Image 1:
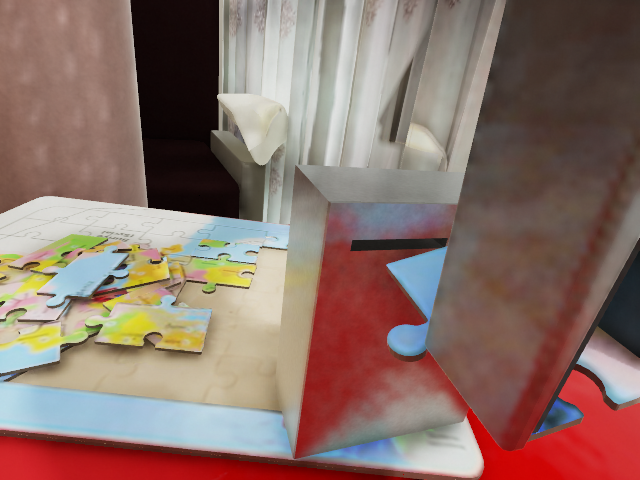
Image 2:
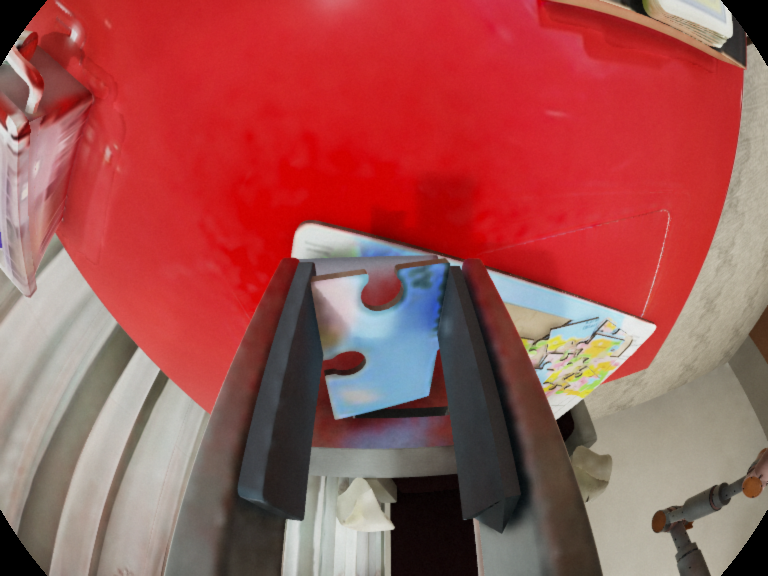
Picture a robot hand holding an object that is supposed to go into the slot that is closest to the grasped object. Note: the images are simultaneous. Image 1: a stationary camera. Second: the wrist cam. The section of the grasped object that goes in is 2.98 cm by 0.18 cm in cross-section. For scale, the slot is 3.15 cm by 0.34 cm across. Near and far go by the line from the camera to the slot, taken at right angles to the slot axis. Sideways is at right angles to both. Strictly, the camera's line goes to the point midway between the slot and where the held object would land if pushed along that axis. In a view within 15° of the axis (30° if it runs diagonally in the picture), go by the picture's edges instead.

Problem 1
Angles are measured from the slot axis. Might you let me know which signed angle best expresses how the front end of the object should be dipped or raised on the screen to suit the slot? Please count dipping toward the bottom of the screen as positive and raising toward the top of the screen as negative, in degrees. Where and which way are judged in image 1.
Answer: +4.6°
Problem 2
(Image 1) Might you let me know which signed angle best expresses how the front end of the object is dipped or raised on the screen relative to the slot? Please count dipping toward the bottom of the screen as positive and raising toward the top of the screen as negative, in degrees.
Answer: -4.6°
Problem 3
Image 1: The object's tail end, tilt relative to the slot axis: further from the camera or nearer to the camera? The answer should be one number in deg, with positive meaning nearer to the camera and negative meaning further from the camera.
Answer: +0.4
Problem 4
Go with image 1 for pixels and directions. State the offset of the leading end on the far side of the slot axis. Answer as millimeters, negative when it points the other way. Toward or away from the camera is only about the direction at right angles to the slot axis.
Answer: +4.1
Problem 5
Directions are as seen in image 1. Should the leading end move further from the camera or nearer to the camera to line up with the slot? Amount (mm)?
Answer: nearer, 4.1 mm
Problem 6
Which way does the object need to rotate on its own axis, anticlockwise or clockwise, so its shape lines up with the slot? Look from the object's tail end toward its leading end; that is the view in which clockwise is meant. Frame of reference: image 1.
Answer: clockwise
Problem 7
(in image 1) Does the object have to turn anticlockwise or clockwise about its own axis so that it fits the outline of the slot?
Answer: clockwise
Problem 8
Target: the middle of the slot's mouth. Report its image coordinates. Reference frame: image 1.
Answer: x=401, y=244
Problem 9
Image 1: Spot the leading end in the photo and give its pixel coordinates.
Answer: x=435, y=250
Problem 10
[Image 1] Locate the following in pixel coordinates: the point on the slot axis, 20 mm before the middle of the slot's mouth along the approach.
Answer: x=441, y=281
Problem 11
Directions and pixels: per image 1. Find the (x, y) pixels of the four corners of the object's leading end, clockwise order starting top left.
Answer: x=385, y=260, x=483, y=235, x=482, y=240, x=385, y=266
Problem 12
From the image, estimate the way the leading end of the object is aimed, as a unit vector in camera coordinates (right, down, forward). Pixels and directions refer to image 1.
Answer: [-0.23, -0.49, 0.84]
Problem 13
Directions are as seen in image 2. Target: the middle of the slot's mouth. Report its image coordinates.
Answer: x=400, y=413
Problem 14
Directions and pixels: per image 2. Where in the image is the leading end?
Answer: x=381, y=407
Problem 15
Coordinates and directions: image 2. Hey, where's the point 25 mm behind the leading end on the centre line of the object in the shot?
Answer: x=382, y=355
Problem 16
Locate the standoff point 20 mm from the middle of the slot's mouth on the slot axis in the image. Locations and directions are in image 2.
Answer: x=402, y=381
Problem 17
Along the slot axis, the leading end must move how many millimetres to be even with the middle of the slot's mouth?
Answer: 7.4 mm
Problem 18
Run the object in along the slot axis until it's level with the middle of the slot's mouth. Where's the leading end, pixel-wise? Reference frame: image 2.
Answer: x=381, y=417
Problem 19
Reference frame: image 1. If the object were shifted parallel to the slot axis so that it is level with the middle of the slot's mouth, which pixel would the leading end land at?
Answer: x=420, y=239
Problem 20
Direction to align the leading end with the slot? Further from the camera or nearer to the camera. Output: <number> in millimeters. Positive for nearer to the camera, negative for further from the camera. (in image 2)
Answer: -1.6
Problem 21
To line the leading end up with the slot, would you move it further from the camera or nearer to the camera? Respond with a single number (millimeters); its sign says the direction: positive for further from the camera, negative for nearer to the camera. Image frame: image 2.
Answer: +1.6
